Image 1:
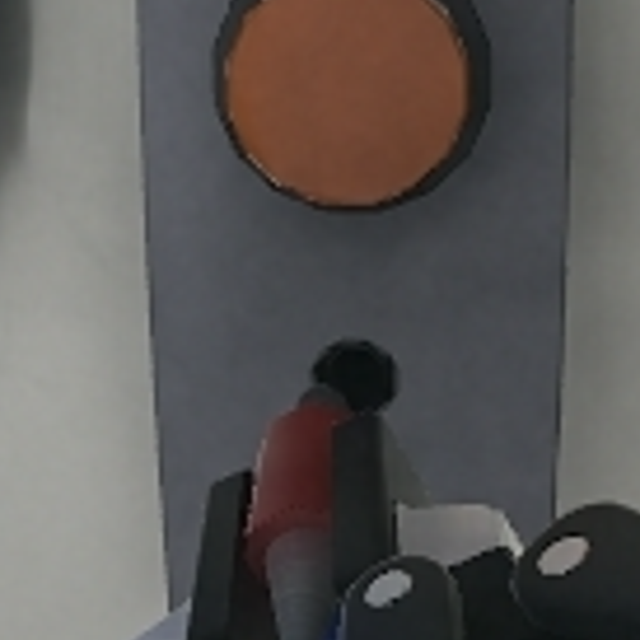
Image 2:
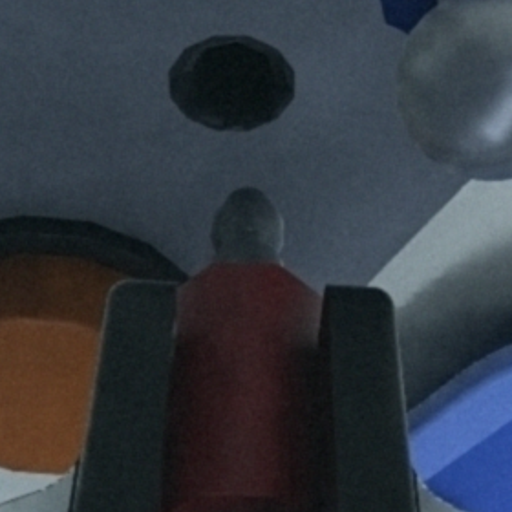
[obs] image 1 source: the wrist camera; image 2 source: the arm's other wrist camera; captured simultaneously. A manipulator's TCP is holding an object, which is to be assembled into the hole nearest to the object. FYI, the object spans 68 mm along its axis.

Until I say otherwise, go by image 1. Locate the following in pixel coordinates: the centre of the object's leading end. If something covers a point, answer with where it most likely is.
(322, 397)
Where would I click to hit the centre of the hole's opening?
(354, 379)
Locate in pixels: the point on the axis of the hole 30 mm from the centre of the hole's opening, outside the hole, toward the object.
(341, 457)
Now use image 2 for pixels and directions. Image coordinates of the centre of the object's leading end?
(248, 202)
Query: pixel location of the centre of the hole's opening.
(232, 84)
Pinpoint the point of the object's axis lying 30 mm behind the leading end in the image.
(243, 407)
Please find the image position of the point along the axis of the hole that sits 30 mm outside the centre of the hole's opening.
(228, 275)
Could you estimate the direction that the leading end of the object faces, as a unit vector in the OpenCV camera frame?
[0.00, -0.64, 0.77]
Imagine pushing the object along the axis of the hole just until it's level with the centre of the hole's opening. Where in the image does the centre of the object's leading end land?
(248, 114)
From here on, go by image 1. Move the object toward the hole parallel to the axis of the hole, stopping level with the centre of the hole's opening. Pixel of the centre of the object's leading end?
(330, 362)
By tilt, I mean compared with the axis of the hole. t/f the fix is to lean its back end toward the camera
true
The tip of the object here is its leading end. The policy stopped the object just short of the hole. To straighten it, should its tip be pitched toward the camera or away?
Its tip should be pitched away from the camera.
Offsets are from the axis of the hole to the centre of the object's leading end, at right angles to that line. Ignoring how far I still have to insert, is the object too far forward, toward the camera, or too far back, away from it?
It's too far forward.
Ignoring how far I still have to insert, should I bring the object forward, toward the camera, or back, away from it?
I should bring it back.
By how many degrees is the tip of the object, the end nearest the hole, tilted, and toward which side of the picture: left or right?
3° to the left
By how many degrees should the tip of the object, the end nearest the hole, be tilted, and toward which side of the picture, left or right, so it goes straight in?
3° to the right
